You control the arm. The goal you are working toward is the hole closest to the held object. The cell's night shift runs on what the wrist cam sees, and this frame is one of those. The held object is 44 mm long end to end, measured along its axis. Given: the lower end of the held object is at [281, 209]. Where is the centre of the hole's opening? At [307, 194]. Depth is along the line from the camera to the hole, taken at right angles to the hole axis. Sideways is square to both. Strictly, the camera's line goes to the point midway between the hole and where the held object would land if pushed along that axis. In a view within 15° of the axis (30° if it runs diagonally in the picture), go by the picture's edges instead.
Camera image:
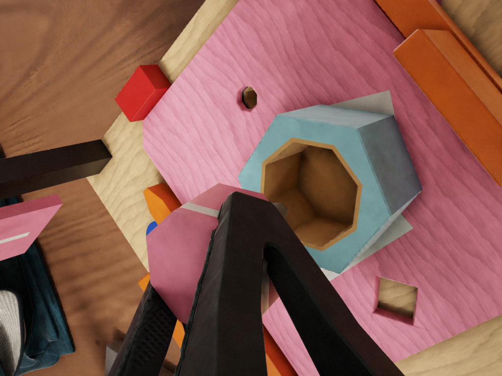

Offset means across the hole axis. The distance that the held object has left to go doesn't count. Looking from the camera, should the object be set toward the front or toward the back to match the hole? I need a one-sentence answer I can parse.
It should be set toward the front.

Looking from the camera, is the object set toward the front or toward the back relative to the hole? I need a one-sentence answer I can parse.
It is set toward the back.
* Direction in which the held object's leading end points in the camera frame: [0.51, -0.35, 0.78]
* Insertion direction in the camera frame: [0.54, -0.23, 0.81]
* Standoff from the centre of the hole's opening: 14.7 mm
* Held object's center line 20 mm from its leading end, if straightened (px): [245, 228]
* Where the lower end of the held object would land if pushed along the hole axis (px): [304, 197]
